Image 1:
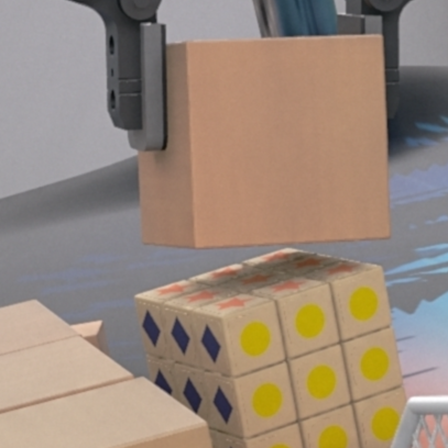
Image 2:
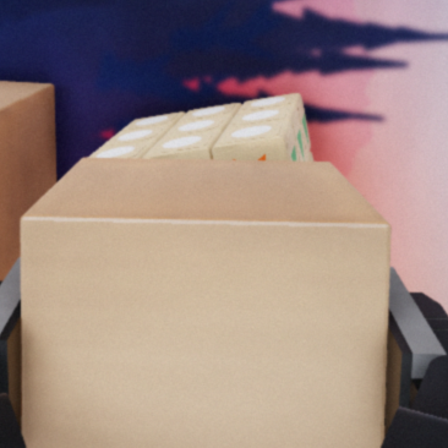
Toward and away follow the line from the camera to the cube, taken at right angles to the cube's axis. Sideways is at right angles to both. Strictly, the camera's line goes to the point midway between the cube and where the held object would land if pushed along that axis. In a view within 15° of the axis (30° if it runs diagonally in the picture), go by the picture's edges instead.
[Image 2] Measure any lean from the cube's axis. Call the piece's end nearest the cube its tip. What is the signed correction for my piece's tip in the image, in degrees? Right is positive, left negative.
7°
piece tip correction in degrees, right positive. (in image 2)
7
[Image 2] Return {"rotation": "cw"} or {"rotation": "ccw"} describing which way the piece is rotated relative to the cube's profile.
{"rotation": "cw"}
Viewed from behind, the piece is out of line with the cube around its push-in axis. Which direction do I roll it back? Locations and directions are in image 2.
Counterclockwise
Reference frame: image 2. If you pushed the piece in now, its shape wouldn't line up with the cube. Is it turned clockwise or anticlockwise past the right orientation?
It's turned clockwise past it.
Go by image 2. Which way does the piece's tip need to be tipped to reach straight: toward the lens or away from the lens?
Toward the lens, by 11°.
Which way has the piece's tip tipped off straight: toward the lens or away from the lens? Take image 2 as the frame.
Away from the lens, by 11°.
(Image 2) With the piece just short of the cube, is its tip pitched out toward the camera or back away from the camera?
Back away from the camera
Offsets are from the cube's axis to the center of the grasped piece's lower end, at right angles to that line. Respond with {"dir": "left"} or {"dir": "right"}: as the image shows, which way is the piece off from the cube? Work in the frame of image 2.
{"dir": "right"}
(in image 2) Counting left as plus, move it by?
4.3 mm
